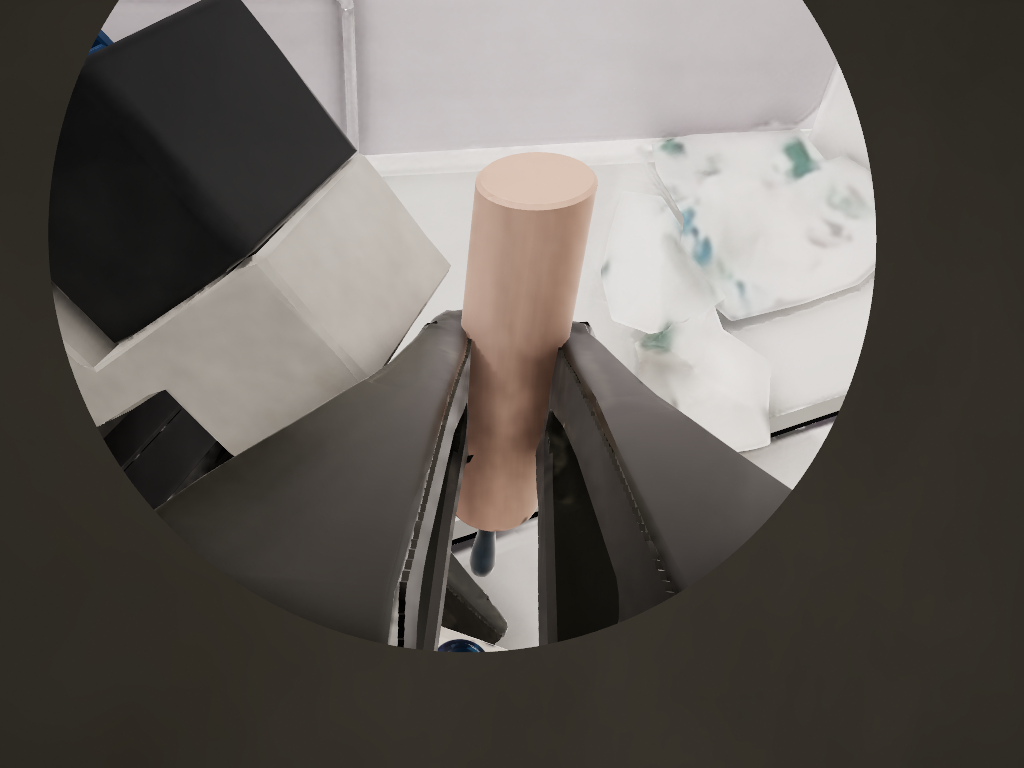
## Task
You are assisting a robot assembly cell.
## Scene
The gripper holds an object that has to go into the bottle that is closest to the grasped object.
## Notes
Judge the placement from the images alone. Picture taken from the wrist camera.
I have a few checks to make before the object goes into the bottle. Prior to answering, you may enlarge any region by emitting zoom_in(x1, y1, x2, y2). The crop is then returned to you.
zoom_in(330, 460, 620, 750)
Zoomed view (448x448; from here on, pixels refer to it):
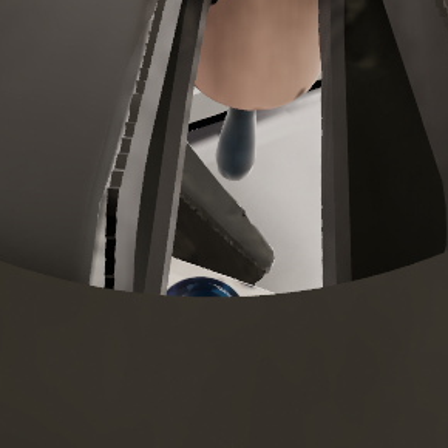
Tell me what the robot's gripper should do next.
Tilt the object's top 5.9° farther from the camera, pivoting on its leading end. Shift the object 0.001 m left and 0.012 m closer to the camera. Then slide it straight in.
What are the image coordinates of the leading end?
[233, 169]
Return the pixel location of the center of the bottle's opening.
[201, 315]
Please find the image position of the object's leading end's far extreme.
[235, 152]
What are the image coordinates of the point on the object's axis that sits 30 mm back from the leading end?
[254, 20]
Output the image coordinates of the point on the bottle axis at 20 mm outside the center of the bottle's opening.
[214, 219]
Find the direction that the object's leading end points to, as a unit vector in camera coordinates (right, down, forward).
[-0.10, 0.67, 0.74]
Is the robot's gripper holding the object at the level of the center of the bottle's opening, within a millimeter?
No
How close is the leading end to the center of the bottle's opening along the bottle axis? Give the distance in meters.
0.012 m
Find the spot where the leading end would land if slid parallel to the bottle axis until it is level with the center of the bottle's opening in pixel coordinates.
[225, 226]
